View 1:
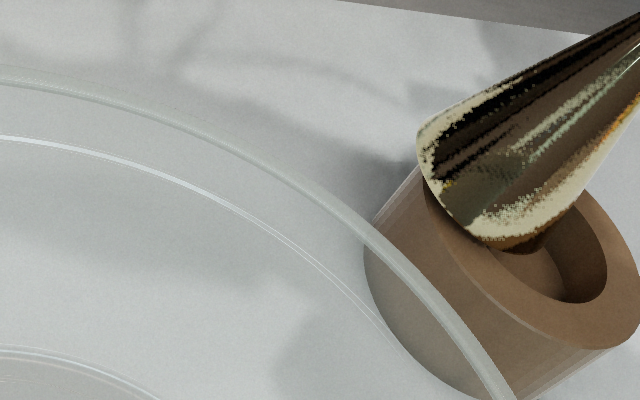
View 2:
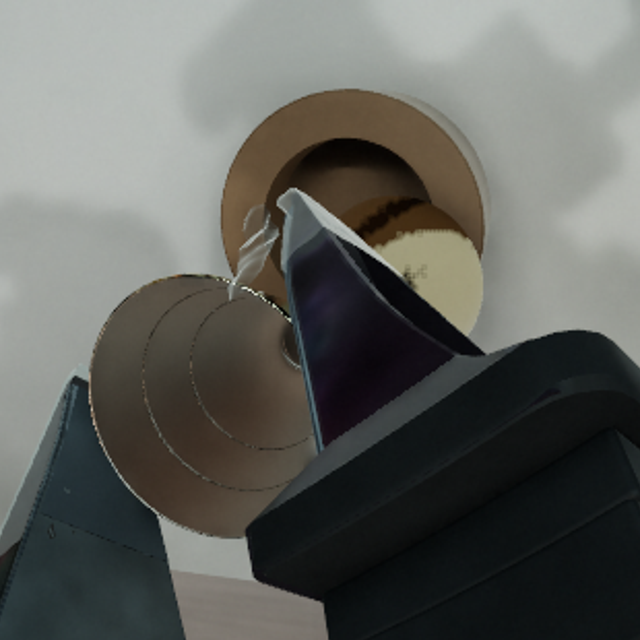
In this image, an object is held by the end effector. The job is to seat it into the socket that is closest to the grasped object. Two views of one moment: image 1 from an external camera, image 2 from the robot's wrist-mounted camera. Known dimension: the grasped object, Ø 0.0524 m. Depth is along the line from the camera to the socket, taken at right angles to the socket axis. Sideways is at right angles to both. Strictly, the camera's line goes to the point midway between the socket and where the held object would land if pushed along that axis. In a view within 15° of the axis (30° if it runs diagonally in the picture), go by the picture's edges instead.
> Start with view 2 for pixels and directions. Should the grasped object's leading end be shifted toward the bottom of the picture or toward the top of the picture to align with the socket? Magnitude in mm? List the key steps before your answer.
Leading end at [395, 284], socket at [347, 226]
Gap along the axis ≈ 2.9 mm
Pushed straight in, it lands at [397, 281]
Its miss has a component of 51.0 px toward the bottom of the picture
Scale that way ≈ 3.28 px/mm
Offset = 51.0 / 3.28 = 15.5 mm
So: up, 15.5 mm

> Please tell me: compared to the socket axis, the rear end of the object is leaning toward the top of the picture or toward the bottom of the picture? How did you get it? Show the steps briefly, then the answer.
Leading end at [395, 284]
50 mm back along its center line: [345, 317]
If it were straight, that would be at [360, 332]
The difference has a component of 12.7 px toward the top of the picture
At about 4.02 px/mm, that's 12.7 / 4.02 = 3.2 mm
Its rear end leans asin(3.2 / 50) = 4° that way, so its leading end points toward the bottom of the picture
So: up

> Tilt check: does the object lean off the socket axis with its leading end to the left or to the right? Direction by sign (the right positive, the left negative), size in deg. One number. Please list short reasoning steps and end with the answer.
Leading end at [395, 284]
50 mm back along its center line: [345, 317]
If it were straight, that would be at [360, 332]
The difference has a component of 15.5 px to the left
At about 4.1 px/mm, that's 15.5 / 4.1 = 3.8 mm
Its rear end leans asin(3.8 / 50) = 4° that way, so its leading end points to the right
So: +4

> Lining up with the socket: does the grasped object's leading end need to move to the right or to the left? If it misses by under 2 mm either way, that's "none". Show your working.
Leading end at [395, 284], socket at [347, 226]
Gap along the axis ≈ 2.9 mm
Pushed straight in, it lands at [397, 281]
Its miss has a component of 52.3 px to the right
Scale that way ≈ 3.28 px/mm
Offset = 52.3 / 3.28 = 15.9 mm
So: left

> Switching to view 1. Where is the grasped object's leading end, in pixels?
[483, 181]

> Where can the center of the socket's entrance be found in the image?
[537, 228]

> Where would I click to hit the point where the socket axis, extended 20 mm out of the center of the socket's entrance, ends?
[581, 188]

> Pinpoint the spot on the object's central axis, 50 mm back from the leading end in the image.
[612, 72]

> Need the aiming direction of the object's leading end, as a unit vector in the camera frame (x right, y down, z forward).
[-0.52, 0.55, 0.65]

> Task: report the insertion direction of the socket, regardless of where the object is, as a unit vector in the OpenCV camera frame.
[-0.44, 0.61, 0.66]

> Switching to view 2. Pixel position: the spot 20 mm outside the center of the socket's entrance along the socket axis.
[331, 238]

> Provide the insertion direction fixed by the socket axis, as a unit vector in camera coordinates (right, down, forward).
[0.35, -0.23, 0.91]

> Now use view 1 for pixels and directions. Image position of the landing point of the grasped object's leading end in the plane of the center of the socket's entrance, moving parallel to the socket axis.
[478, 187]
